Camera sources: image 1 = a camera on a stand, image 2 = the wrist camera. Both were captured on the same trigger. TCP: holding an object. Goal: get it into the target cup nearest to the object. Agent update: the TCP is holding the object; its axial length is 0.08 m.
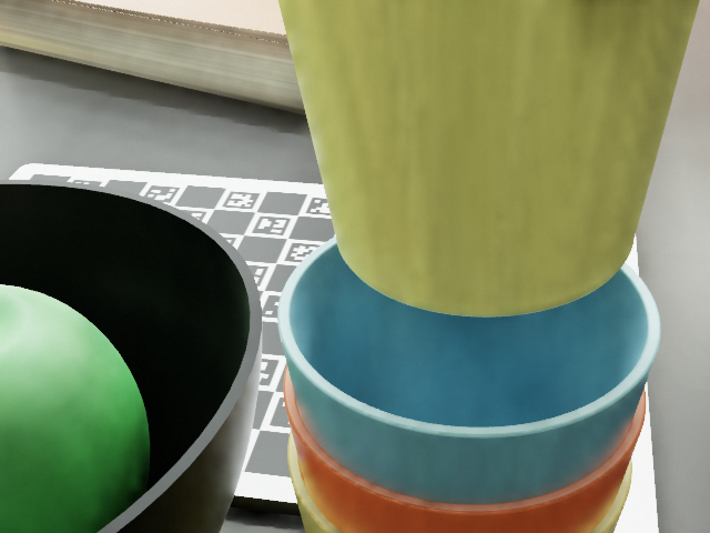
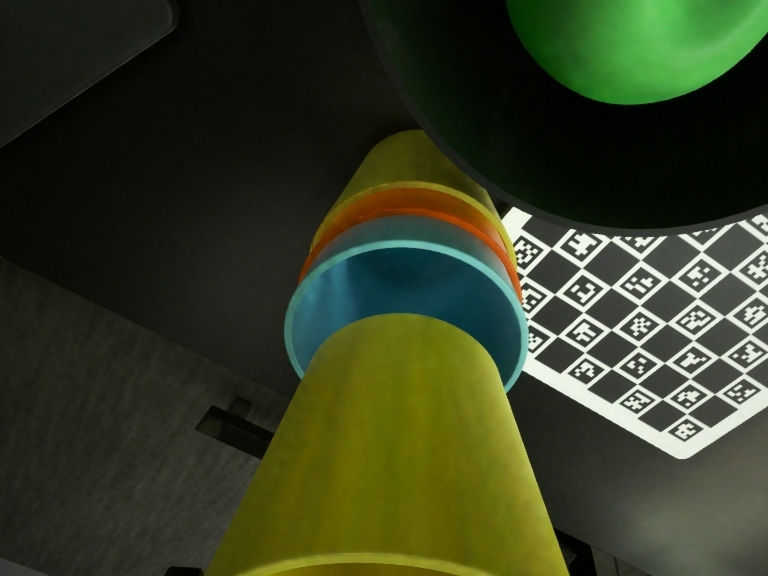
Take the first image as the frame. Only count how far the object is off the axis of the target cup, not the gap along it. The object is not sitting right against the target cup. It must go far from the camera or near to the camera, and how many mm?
Near to the camera, by 2 mm.

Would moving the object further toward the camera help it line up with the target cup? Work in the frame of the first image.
Yes

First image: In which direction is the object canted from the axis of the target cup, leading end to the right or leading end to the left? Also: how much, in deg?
Right, 2 deg

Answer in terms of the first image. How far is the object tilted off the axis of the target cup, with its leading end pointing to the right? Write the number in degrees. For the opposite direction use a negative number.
2
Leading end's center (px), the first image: (482, 233)
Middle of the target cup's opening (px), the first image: (465, 304)
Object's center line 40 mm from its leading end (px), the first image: (484, 42)
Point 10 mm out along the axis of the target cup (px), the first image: (467, 263)
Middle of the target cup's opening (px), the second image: (404, 346)
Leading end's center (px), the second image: (403, 389)
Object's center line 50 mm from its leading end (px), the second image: (393, 537)
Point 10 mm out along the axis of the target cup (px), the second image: (403, 367)
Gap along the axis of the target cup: 16 mm
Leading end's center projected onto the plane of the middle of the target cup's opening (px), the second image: (405, 354)
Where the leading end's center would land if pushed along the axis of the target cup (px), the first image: (478, 299)

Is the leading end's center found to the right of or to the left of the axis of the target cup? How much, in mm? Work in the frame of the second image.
0 mm
